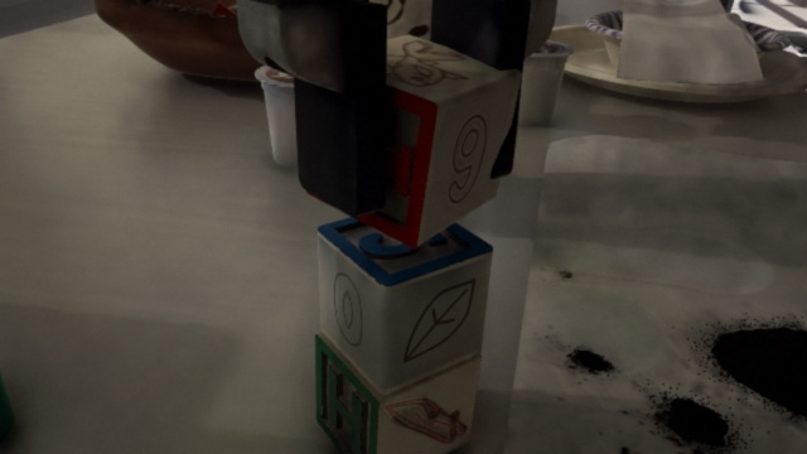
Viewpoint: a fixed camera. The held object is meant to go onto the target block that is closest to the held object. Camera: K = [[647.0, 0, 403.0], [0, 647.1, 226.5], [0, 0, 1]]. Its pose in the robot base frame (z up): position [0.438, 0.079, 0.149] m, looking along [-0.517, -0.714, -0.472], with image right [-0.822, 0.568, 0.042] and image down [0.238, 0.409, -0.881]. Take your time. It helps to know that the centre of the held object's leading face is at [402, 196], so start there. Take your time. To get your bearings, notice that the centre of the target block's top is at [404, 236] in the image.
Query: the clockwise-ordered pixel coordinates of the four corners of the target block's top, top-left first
[314, 225], [419, 197], [497, 247], [383, 286]
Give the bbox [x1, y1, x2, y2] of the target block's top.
[314, 197, 497, 286]
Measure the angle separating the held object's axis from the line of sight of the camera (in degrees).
61 degrees
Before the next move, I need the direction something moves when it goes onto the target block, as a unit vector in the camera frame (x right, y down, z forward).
[-0.04, 0.88, 0.47]
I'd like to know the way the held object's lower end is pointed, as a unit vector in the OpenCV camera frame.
[-0.11, 0.85, 0.52]
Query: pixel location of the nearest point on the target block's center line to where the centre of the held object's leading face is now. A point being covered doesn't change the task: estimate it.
[406, 195]
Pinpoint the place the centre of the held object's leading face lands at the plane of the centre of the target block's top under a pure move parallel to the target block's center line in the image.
[400, 237]
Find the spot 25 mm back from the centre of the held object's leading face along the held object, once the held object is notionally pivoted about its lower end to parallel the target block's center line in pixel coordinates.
[407, 83]
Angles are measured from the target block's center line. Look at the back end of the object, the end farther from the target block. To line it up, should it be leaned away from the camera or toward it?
Away
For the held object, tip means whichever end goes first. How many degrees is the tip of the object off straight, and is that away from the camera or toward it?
3°, away from the camera
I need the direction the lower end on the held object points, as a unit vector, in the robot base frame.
[0.03, -0.09, -1.00]
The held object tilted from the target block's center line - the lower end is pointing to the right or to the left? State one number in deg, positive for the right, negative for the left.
-4
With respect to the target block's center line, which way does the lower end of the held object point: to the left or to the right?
left
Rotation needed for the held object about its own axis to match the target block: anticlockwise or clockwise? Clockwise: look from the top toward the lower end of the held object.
clockwise
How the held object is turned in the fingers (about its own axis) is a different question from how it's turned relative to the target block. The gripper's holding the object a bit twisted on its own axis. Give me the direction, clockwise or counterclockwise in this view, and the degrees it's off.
Counterclockwise, 15°
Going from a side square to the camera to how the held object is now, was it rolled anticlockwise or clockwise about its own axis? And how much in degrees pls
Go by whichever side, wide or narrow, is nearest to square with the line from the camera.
clockwise, 34 degrees
